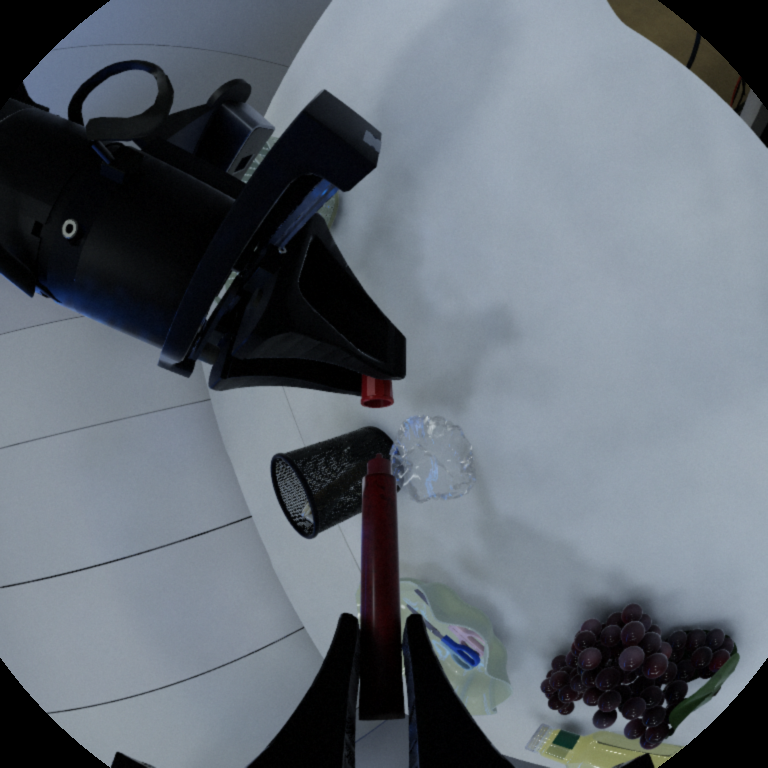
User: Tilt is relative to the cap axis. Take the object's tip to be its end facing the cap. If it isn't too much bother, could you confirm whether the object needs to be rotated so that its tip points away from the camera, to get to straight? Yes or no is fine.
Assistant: No
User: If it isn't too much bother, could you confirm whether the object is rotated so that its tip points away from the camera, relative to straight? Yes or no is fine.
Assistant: Yes
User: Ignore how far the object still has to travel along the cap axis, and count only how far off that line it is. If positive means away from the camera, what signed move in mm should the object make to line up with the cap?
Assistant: -9.8 mm
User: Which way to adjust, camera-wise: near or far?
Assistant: Near.
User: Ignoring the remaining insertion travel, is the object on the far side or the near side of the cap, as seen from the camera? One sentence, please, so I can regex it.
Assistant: It is on the far side.
